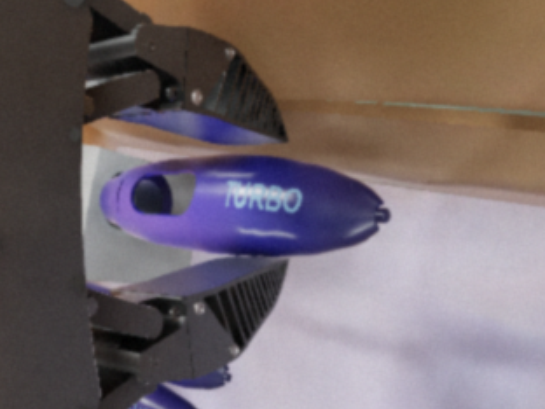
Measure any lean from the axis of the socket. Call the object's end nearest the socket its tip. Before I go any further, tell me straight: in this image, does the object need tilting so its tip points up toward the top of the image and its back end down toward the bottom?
Yes
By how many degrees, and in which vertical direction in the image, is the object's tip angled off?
5° down
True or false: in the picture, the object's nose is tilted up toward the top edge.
False
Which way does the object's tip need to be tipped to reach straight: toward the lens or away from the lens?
Toward the lens, by 6°.
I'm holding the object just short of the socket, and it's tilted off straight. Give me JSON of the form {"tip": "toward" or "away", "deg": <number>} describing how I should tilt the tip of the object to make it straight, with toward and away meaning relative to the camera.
{"tip": "toward", "deg": 6}
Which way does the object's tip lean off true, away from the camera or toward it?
Away
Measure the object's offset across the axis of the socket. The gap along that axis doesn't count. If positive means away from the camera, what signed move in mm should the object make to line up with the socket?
+6 mm
